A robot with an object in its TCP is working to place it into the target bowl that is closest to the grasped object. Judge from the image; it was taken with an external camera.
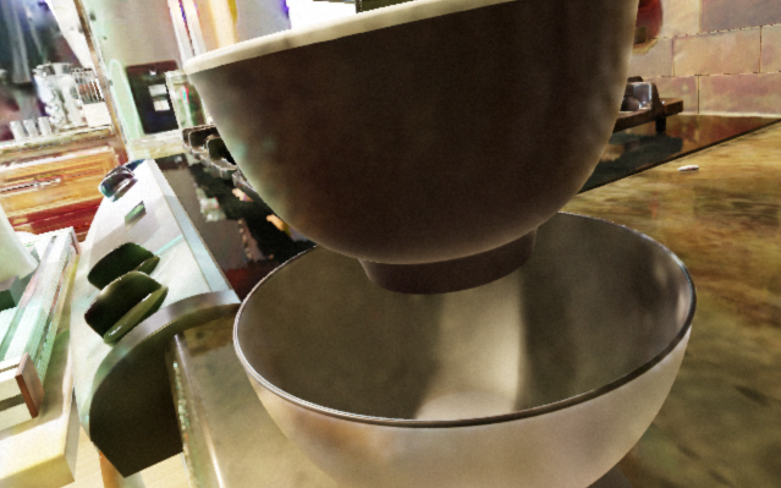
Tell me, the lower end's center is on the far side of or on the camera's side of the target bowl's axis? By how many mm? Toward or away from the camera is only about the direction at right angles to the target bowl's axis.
10 mm to the far side
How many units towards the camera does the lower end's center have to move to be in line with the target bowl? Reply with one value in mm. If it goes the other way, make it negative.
10
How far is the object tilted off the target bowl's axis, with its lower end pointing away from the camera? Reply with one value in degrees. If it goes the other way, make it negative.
1.3
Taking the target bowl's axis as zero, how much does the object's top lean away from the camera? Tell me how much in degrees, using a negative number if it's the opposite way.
-1.3
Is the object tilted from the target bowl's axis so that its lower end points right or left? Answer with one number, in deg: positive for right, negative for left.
3.0
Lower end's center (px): (448, 252)
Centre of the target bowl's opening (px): (450, 274)
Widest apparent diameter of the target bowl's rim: 453 px
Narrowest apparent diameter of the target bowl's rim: 206 px
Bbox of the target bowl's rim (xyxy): [237, 208, 689, 419]
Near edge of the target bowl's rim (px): (467, 419)
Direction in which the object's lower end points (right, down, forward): [0.19, 0.93, 0.31]
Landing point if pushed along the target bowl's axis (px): (449, 261)
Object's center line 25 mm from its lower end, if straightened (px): (438, 172)
